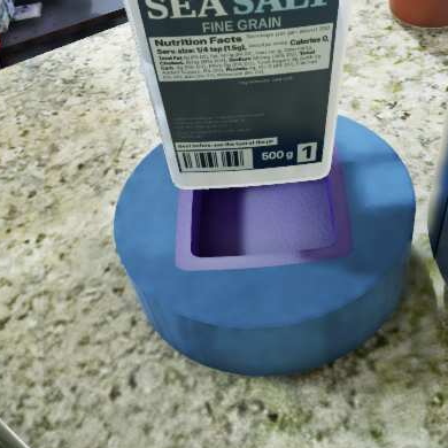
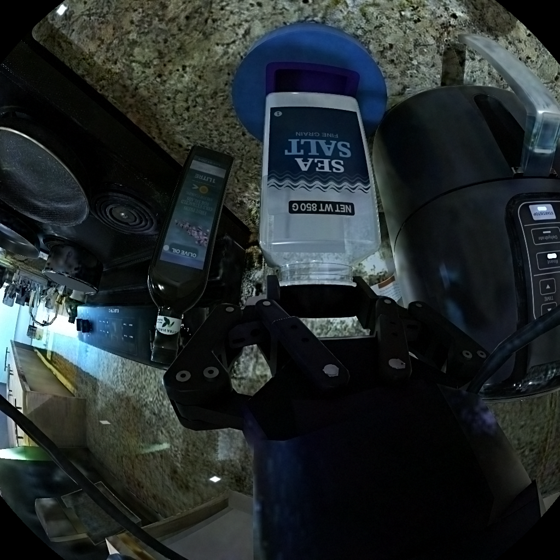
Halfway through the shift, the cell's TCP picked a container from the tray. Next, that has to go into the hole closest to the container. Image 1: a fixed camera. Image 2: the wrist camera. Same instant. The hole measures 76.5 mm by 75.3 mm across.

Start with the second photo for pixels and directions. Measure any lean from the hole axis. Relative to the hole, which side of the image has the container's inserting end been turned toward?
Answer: Left

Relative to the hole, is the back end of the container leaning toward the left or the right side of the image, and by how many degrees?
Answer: Toward the right side, 2 degrees

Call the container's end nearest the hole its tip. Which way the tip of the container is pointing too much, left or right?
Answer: It points too much to the left.

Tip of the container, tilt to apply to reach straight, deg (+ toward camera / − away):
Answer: -13°

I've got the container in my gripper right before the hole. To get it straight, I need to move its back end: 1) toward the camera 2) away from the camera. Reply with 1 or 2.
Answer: 1

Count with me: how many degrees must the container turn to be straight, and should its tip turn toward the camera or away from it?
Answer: 13 degrees, away from the camera.

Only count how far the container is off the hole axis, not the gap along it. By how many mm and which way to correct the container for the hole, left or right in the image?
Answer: 1 mm right

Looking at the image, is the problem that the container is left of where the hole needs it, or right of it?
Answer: It's left of it.

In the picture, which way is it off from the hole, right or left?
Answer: left

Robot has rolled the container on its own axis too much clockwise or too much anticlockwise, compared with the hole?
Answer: anticlockwise

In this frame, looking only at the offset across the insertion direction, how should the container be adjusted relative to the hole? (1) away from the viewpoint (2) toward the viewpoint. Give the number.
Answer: 1

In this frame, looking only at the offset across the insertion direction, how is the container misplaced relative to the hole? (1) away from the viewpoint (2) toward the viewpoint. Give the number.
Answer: 2

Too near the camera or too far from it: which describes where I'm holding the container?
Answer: Too near the camera.
